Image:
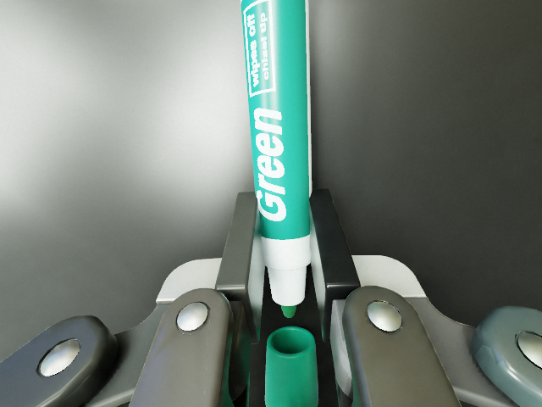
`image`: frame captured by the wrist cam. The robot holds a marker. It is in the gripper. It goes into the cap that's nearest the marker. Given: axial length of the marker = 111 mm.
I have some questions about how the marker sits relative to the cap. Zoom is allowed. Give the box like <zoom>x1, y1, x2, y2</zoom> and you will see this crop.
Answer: <zoom>200, 167, 440, 407</zoom>
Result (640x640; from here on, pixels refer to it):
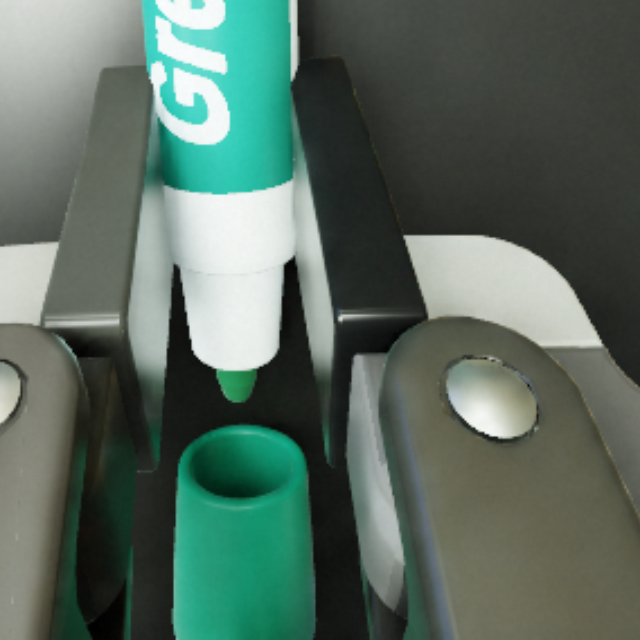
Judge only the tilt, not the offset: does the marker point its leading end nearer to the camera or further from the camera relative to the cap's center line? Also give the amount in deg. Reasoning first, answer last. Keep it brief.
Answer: Leading end at [237, 395]
30 mm back along its center line: [227, 174]
If it were straight, that would be at [221, 169]
The difference has a component of 4.8 px nearer to the camera
At about 1.74 px/mm, that's 4.8 / 1.74 = 2.8 mm
Its rear end leans asin(2.8 / 30) = 5° that way, so its leading end points further from the camera
Final answer: further, 5°
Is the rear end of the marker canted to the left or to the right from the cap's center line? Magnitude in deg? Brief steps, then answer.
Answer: Leading end at [237, 395]
30 mm back along its center line: [227, 174]
If it were straight, that would be at [221, 169]
The difference has a component of 5.3 px to the right
At about 8.09 px/mm, that's 5.3 / 8.09 = 0.7 mm
Its rear end leans asin(0.7 / 30) = 1° that way, so its leading end points to the left
Final answer: right, 1°
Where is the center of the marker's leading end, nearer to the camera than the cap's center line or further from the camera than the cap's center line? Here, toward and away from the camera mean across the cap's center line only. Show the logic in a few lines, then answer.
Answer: Leading end at [237, 395], cap at [241, 462]
Gap along the axis ≈ 7.0 mm
Pushed straight in, it lands at [241, 446]
Its miss has a component of 15.3 px further from the camera
Scale that way ≈ 5.07 px/mm
Offset = 15.3 / 5.07 = 3.0 mm
Final answer: further
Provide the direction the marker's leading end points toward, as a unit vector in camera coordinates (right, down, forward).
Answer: [0.06, 0.98, 0.19]
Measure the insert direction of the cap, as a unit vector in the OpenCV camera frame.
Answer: [0.08, 0.99, 0.10]
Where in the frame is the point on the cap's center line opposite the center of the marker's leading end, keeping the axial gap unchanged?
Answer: [237, 409]
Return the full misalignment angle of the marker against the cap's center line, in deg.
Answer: 5°
